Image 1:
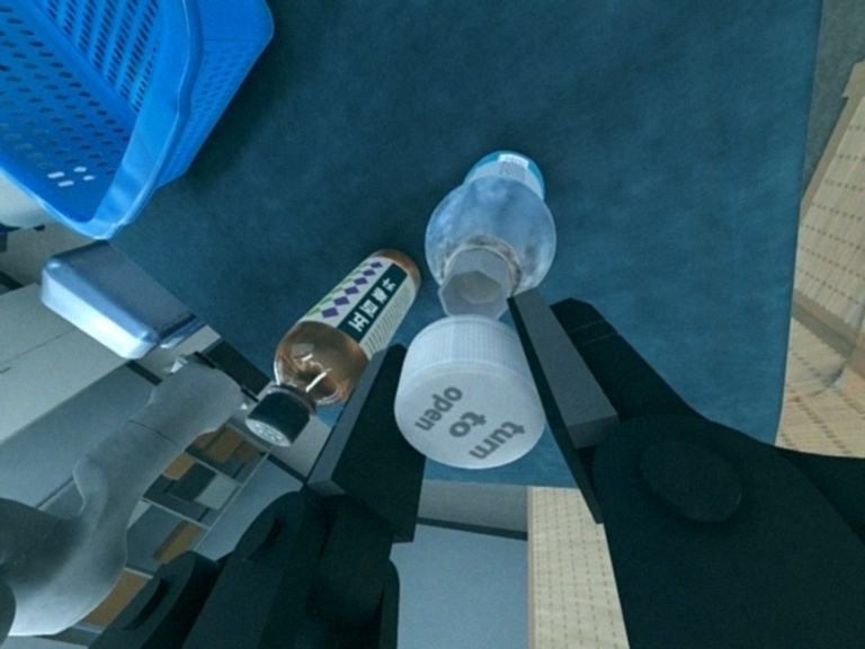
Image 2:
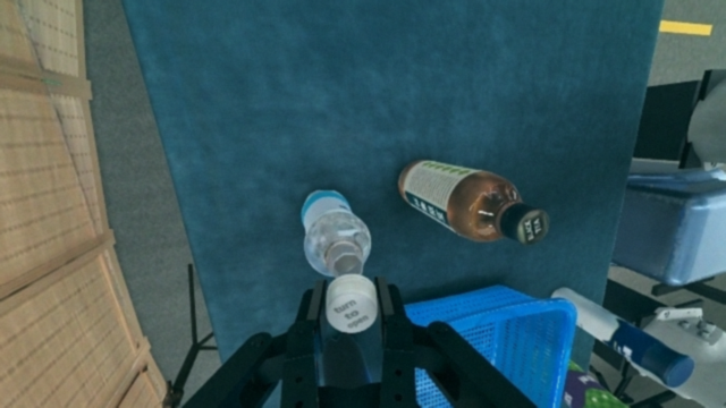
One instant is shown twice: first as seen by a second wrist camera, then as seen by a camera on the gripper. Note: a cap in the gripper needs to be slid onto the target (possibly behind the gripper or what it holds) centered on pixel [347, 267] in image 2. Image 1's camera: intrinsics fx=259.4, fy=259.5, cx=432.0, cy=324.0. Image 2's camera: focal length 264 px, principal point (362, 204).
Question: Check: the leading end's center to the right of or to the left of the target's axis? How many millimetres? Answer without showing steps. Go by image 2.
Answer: 4 mm left
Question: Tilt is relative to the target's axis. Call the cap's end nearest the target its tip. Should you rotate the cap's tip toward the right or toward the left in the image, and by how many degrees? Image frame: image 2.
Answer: Toward the left, 13°
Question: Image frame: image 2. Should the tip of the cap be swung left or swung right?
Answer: It should be swung left.
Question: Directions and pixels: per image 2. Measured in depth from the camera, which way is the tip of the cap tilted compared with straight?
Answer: Toward the camera
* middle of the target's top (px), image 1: (472, 299)
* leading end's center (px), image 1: (467, 369)
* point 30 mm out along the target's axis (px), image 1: (455, 360)
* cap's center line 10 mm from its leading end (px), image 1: (467, 399)
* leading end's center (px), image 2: (351, 294)
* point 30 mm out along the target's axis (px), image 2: (356, 289)
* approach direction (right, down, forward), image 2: [-0.24, -0.25, 0.94]
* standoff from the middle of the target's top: 34 mm
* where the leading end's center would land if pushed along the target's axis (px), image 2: (342, 268)
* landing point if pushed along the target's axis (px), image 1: (484, 296)
